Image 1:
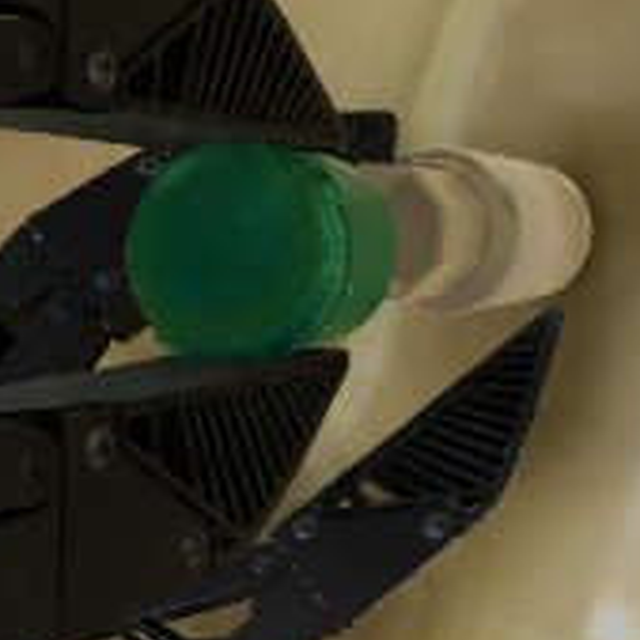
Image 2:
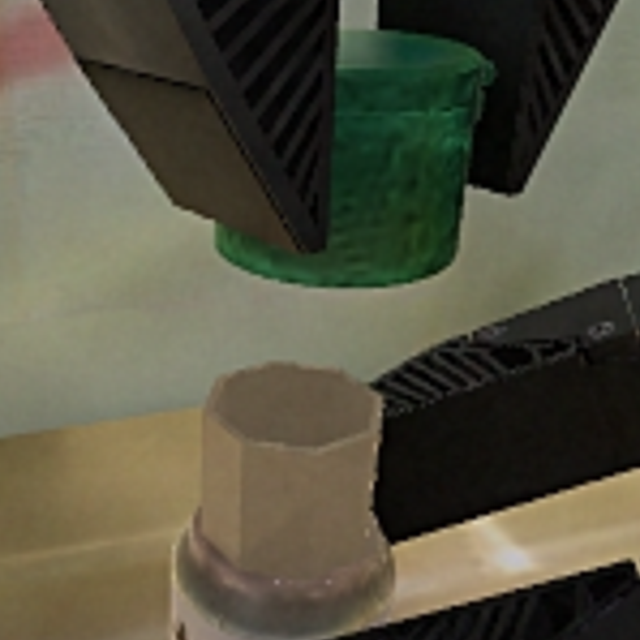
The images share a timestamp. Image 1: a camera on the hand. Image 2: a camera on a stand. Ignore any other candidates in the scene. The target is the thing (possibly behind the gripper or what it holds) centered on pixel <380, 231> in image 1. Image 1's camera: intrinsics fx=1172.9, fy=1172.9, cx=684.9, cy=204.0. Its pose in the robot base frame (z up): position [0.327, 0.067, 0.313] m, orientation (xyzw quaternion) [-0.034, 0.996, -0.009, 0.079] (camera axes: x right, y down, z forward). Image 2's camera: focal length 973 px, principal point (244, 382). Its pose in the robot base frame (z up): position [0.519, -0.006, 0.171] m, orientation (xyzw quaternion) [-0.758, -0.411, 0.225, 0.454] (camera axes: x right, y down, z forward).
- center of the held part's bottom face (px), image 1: (306, 249)
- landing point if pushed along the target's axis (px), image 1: (368, 247)
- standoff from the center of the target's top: 25 mm
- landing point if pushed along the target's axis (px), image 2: (321, 403)
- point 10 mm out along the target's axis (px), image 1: (357, 231)
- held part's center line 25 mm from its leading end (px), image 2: (345, 55)
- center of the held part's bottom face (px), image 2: (334, 244)
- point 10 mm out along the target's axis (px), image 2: (299, 344)
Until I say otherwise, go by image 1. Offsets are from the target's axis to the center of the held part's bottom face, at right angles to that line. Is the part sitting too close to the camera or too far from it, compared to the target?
Too far
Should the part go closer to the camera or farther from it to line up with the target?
Closer
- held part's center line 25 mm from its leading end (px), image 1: (231, 252)
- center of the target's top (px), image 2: (295, 403)
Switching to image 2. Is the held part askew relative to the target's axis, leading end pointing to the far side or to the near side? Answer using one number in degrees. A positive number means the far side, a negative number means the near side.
-1
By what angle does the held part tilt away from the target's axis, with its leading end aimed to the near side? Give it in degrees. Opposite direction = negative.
+1
